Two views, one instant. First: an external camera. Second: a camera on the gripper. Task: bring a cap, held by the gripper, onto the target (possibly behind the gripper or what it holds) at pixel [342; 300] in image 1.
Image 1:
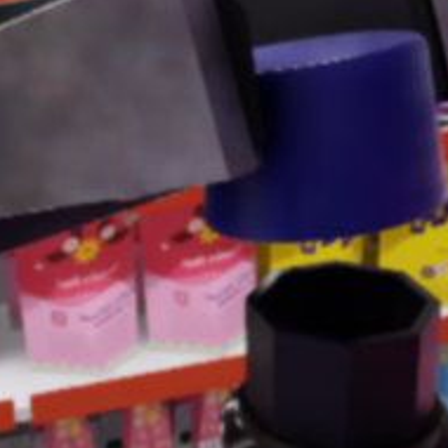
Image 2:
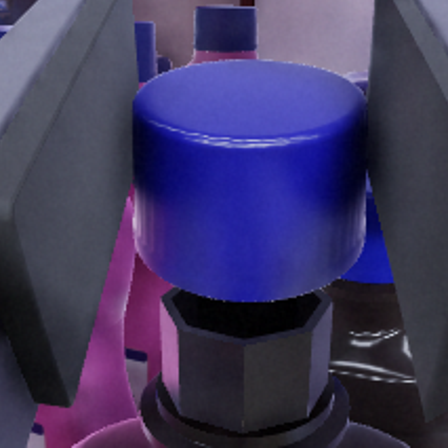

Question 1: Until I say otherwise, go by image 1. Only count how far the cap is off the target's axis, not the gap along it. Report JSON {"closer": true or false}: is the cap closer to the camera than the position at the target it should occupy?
{"closer": false}
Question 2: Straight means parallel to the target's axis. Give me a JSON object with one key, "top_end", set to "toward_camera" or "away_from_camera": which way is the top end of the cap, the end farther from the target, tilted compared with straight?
{"top_end": "away_from_camera"}
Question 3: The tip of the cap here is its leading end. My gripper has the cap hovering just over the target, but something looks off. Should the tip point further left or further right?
Further left.
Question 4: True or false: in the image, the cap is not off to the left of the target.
False
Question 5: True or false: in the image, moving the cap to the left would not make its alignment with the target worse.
False
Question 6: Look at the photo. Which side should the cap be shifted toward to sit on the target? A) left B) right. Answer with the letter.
B
